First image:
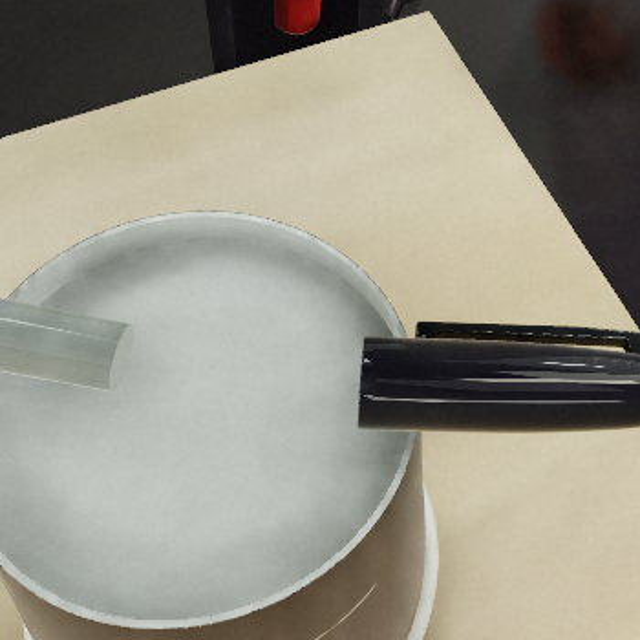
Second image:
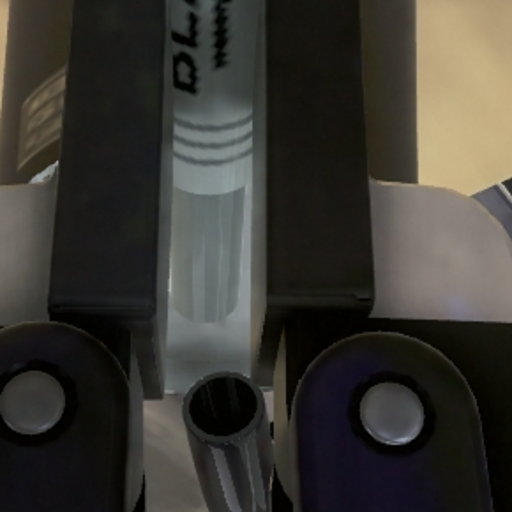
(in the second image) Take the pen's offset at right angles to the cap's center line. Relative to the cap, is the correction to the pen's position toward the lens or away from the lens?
Away from the lens

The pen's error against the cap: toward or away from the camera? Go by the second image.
Toward

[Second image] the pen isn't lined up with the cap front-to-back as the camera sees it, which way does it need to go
back, away from the camera

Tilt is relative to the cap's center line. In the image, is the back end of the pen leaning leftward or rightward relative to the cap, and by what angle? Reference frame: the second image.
Rightward, 7.6°

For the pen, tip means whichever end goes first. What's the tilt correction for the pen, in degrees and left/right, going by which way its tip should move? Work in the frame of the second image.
7.6° right

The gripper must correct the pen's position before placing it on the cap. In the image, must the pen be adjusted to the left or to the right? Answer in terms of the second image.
To the left

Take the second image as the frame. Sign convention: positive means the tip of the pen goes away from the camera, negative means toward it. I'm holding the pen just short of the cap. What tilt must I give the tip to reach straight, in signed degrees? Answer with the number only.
-4.9

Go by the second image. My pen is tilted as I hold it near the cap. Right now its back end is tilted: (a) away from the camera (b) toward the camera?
b
